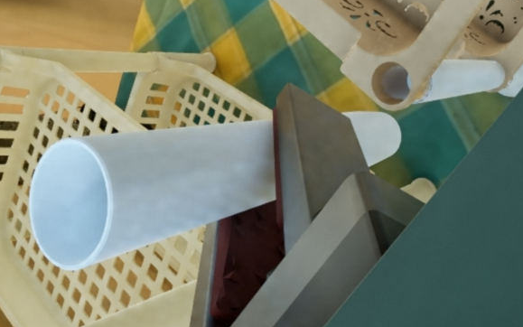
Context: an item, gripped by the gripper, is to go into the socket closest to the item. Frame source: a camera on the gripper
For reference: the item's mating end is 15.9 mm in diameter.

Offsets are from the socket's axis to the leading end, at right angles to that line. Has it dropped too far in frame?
Yes
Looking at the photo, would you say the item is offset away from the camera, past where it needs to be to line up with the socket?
No
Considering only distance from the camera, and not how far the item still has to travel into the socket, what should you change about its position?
Move it farther from the camera
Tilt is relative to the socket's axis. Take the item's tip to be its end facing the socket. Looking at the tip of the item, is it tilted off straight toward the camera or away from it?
Away
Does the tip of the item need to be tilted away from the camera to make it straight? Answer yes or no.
no
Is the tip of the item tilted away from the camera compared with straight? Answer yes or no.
yes
